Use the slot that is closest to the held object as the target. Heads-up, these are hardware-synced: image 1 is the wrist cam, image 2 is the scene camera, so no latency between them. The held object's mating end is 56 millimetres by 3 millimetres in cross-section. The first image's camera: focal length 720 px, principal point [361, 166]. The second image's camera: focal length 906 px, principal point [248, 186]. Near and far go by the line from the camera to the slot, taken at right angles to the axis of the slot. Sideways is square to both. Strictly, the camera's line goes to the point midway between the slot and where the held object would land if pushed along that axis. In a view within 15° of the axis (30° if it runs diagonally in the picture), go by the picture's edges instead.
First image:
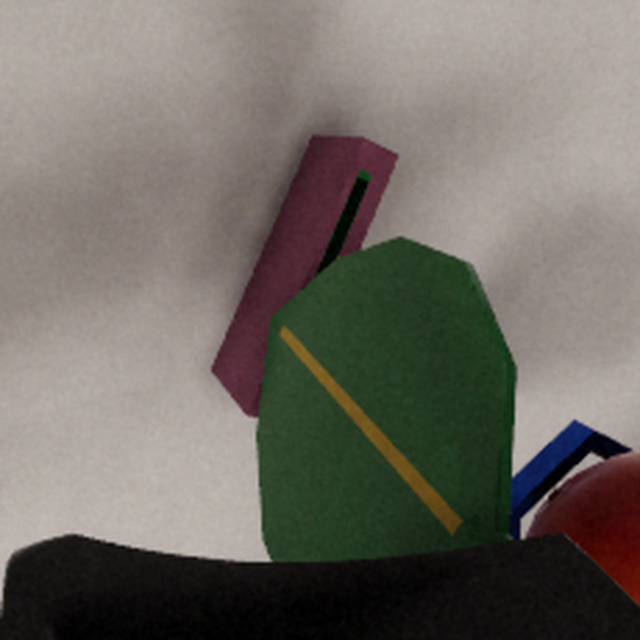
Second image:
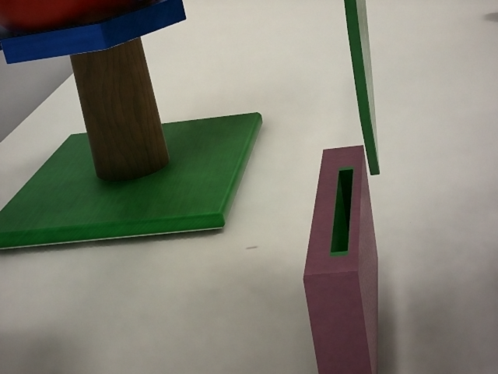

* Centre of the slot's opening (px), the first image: [327, 263]
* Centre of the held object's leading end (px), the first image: [274, 318]
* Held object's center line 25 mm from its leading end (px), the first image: [301, 347]
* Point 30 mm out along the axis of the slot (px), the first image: [370, 283]
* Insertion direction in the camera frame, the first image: [-0.44, -0.06, 0.90]
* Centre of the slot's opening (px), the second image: [343, 206]
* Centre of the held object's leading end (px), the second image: [375, 174]
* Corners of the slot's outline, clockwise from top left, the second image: [339, 170], [353, 169], [347, 251], [330, 252]
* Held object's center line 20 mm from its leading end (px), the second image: [368, 112]
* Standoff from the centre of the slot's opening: 0.3 mm
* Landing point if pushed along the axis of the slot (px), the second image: [375, 175]
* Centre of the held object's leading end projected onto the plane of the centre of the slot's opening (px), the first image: [274, 318]
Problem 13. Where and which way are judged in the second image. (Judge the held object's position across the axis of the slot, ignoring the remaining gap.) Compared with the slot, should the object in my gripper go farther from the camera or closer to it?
It should go closer to the camera.
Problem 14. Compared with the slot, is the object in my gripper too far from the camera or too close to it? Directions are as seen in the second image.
It's too far from the camera.
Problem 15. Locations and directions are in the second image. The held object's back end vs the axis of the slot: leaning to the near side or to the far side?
Far side
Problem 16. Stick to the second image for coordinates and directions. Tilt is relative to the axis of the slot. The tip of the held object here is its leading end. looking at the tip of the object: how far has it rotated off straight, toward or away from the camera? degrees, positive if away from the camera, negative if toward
-4°
